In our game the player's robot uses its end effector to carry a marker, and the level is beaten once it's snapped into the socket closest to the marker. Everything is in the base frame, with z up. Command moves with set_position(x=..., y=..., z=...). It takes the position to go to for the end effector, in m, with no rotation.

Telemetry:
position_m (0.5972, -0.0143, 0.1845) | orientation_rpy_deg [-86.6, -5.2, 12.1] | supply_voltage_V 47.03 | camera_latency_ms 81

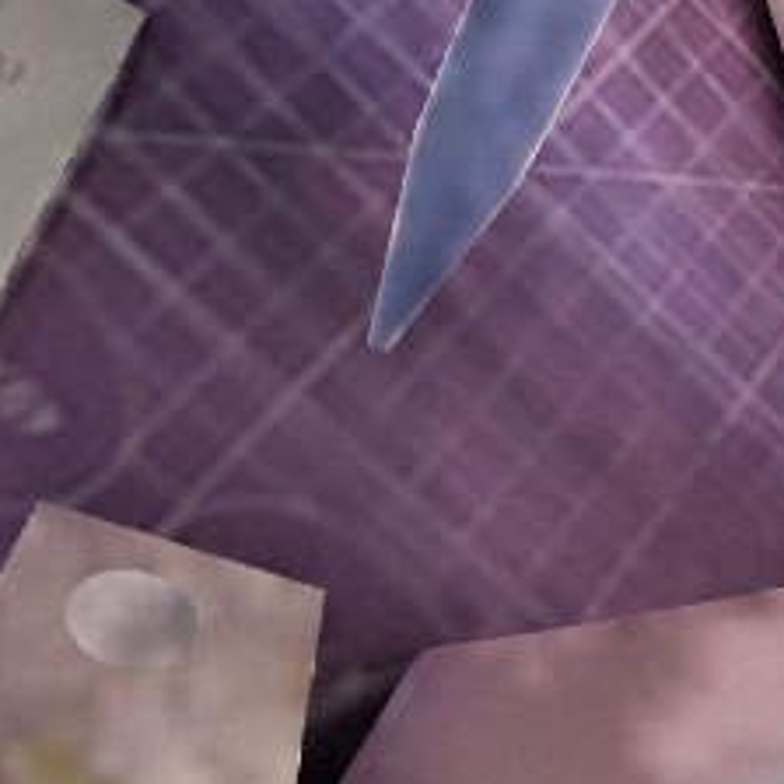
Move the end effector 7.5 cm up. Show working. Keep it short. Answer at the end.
Now at (0.5972, -0.0143, 0.1845)
Move by (0.0000, 0.0000, 0.0750)
x: 0.5972 + 0.0000 = 0.5972
y: -0.0143 + 0.0000 = -0.0143
z: 0.1845 + 0.0750 = 0.2595
So: set_position(x=0.5972, y=-0.0143, z=0.2595)
